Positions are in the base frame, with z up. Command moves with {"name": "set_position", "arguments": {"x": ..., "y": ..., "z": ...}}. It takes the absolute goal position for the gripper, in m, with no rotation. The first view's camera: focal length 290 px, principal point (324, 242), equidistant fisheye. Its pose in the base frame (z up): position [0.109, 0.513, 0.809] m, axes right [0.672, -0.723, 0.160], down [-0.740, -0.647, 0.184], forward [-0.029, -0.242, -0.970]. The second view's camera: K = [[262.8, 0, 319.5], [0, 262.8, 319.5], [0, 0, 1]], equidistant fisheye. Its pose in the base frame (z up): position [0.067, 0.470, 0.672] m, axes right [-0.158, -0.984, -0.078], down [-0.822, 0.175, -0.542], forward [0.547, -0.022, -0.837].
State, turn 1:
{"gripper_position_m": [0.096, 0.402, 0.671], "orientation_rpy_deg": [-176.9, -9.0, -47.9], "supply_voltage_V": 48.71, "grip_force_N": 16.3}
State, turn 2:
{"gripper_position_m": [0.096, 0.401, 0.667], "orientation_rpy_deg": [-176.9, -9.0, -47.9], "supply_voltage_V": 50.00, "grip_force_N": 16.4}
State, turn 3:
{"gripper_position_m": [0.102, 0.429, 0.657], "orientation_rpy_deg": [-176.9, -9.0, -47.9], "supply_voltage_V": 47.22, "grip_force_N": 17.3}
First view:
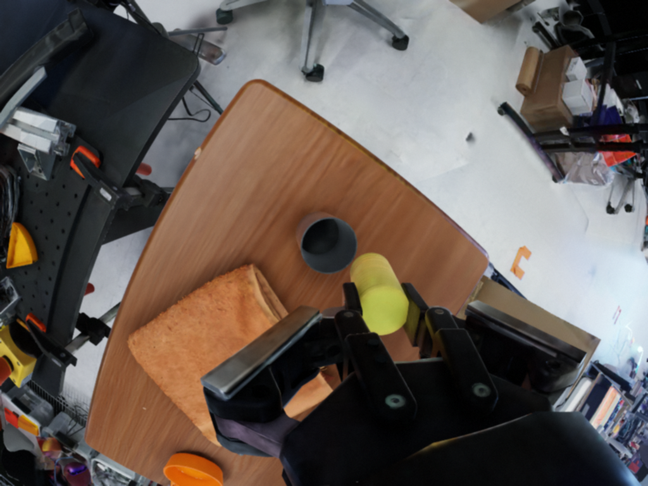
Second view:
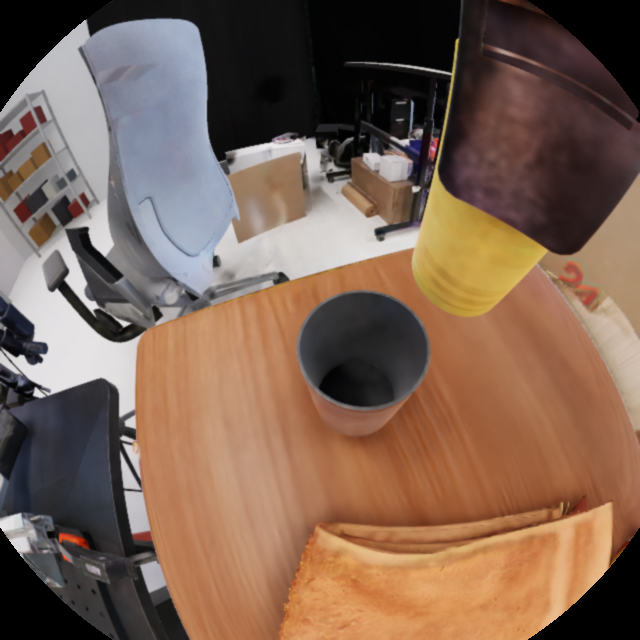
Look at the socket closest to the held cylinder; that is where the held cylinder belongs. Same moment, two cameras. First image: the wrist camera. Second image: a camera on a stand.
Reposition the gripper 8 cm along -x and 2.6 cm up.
{"name": "set_position", "arguments": {"x": 0.022, "y": 0.429, "z": 0.683}}
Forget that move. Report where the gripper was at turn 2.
[0.096, 0.401, 0.667]
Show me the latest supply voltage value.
47.22 V
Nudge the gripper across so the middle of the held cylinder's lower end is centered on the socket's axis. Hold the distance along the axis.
{"name": "set_position", "arguments": {"x": 0.096, "y": 0.459, "z": 0.657}}
